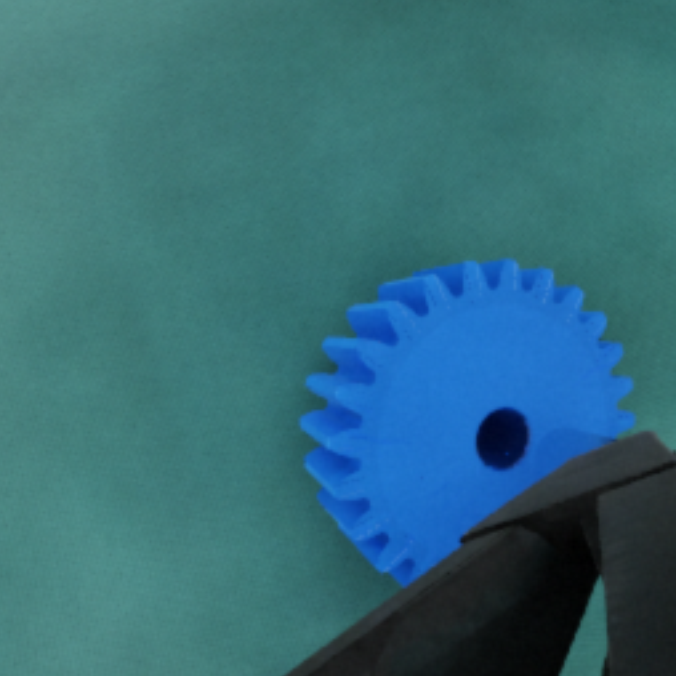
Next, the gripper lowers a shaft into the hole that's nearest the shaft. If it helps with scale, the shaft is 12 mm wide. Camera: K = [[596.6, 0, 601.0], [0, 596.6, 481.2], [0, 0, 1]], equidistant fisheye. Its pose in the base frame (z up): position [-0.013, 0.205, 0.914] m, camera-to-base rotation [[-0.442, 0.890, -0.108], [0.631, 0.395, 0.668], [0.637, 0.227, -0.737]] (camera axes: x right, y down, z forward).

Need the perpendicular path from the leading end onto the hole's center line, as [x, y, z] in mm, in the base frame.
[0.2, 0.1, 0.0]
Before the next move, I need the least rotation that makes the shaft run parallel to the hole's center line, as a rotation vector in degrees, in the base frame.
[-8, -1, 0]
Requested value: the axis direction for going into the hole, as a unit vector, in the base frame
[0.00, 0.00, -1.00]
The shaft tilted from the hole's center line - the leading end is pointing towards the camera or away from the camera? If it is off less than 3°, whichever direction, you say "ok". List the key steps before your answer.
If it were straight, the shaft would be seen about 38° from end-on
It's seen about 30° from end-on
Its back end leans 38 - 30 = 8° towards the camera, so its leading end points away from the camera
Answer: away
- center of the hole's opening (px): (504, 439)
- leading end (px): (560, 457)
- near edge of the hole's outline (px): (479, 431)
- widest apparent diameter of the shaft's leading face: 61 px
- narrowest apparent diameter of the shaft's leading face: 52 px
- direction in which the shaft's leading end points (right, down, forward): [-0.53, -0.19, 0.83]
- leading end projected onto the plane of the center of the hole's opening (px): (504, 438)
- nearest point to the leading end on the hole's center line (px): (560, 458)
